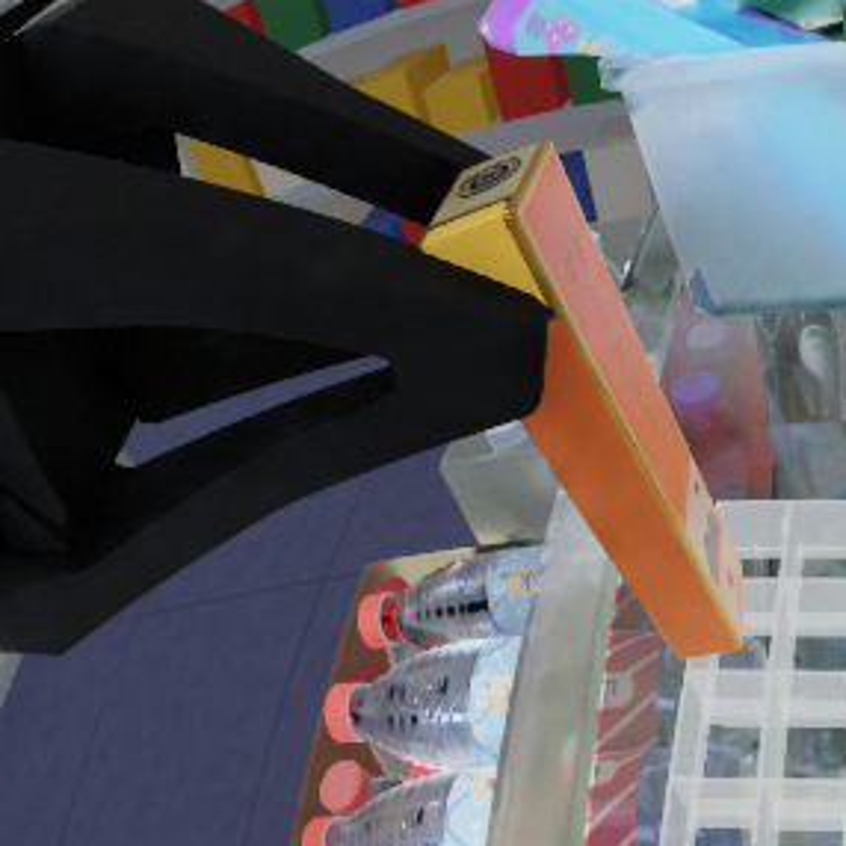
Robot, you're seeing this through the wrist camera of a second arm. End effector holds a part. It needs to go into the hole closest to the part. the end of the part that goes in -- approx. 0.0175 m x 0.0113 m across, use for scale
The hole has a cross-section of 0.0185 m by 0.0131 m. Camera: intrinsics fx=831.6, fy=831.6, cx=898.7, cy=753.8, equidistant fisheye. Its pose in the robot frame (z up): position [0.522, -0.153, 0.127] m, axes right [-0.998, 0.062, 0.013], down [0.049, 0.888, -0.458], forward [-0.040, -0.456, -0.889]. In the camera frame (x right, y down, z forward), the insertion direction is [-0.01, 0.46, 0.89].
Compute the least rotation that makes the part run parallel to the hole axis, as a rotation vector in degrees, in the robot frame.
[4, -8, 0]
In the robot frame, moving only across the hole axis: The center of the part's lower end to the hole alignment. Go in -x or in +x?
-x
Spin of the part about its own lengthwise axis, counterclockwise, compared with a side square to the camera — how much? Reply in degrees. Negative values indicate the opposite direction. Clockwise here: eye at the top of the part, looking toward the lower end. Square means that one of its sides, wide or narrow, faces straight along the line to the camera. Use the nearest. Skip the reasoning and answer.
-25
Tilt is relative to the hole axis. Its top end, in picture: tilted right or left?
left
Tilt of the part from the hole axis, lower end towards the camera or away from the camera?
Away
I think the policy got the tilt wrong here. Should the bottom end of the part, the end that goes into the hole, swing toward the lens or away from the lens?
toward
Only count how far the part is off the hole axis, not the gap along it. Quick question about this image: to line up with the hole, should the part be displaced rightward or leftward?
It should be displaced rightward.
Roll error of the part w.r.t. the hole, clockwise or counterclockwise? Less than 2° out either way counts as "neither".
Counterclockwise
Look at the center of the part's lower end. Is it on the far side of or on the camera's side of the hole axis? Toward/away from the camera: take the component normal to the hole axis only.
Far side
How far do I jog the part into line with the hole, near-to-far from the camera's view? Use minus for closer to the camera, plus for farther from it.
-1.4 mm
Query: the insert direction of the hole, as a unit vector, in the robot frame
[0.00, 0.00, -1.00]
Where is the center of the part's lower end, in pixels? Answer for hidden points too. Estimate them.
(711, 611)
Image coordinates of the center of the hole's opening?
(734, 623)
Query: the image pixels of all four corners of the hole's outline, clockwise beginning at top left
(705, 581), (778, 581), (767, 669), (689, 669)
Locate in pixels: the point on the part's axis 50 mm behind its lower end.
(592, 396)
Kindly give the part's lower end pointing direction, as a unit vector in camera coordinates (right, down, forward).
[0.11, 0.39, 0.91]
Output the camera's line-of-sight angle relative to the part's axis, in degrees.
38°
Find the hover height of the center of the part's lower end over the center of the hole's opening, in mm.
3.0 mm
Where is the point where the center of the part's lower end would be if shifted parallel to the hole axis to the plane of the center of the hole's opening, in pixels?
(714, 622)
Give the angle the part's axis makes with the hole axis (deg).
8°
